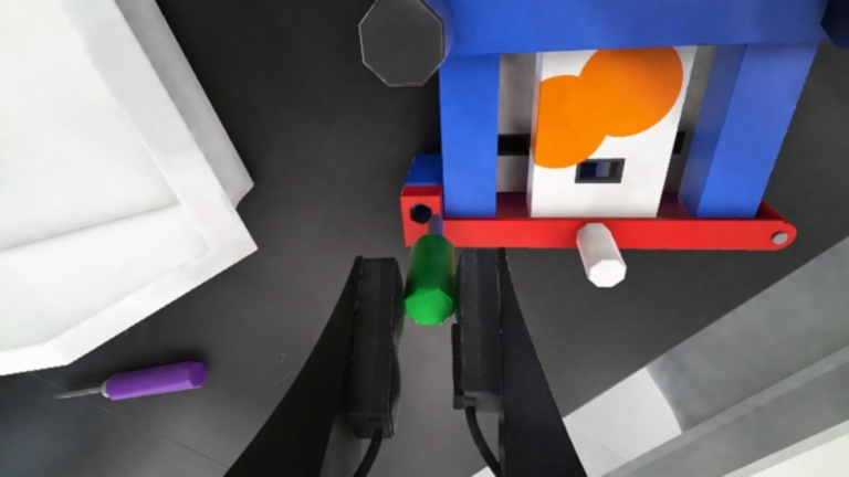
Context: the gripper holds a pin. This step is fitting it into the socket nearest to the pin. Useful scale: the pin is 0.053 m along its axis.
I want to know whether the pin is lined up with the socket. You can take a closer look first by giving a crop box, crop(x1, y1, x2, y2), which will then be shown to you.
crop(380, 160, 500, 280)
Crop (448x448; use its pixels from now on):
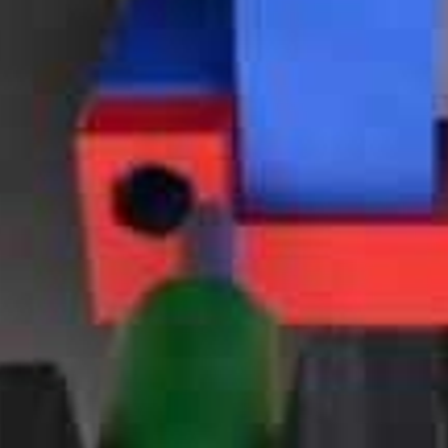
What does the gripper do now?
Tilt the pin's back end 3 deg left, pivoting on its leading end. Shift the pin 6 mm left and 6 mm away from the camera. Then slide it straight in.
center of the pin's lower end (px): [210, 210]
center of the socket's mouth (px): [153, 199]
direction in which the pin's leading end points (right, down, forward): [0.06, -0.53, 0.85]
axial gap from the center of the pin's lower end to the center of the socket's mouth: 10 mm
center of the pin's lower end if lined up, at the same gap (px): [141, 243]
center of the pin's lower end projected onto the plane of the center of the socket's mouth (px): [219, 167]
